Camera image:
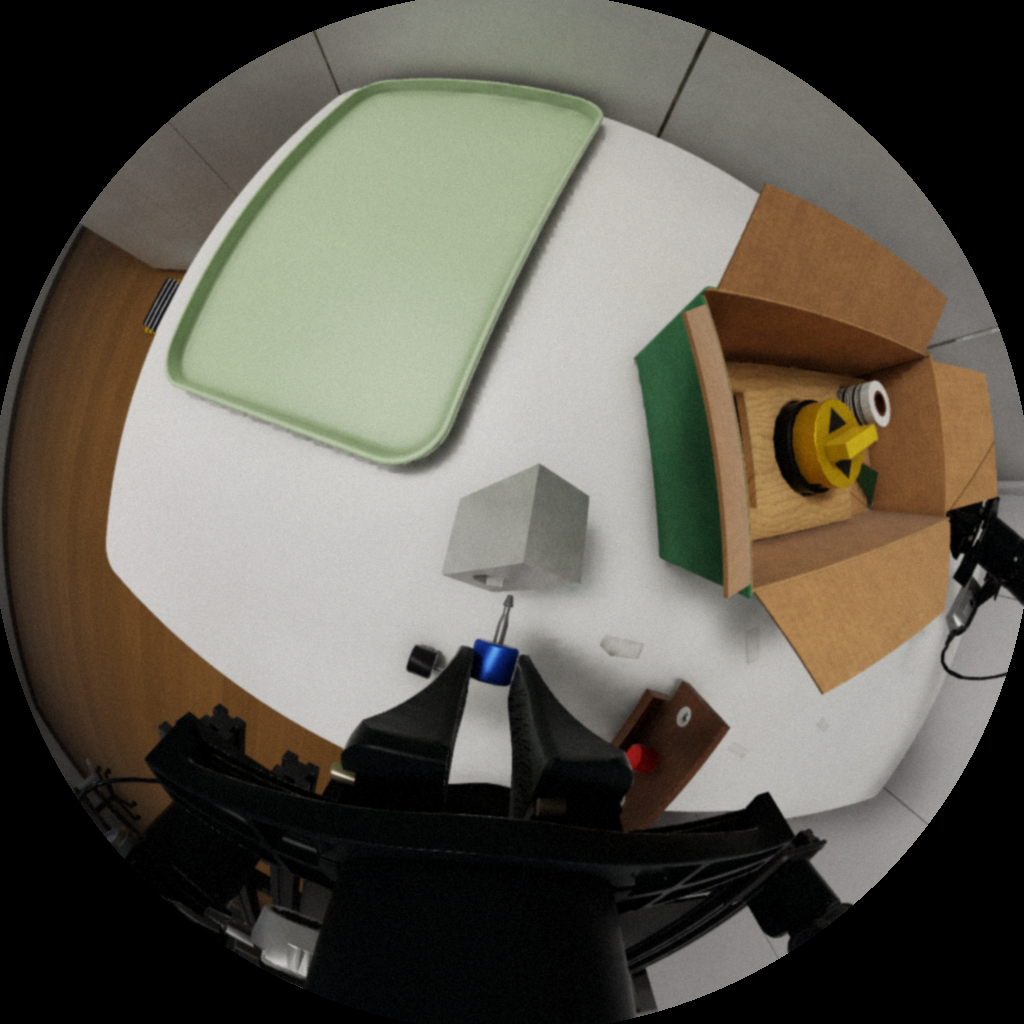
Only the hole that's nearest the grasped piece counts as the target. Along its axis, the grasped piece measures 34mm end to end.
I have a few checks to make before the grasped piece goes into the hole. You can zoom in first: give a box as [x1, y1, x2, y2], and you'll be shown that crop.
[380, 520, 580, 720]
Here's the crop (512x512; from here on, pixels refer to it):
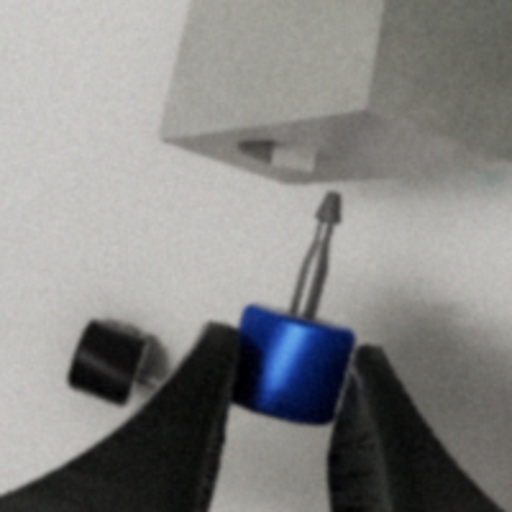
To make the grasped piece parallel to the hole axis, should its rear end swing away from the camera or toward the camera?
toward
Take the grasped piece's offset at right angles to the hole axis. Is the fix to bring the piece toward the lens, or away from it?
Toward the lens, 4 mm.
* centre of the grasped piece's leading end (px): (334, 192)
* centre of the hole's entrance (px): (292, 157)
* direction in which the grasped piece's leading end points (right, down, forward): [0.25, -0.92, 0.30]
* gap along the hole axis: 3 mm
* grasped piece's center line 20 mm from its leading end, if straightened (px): (311, 321)
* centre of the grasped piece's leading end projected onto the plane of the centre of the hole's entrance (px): (338, 170)
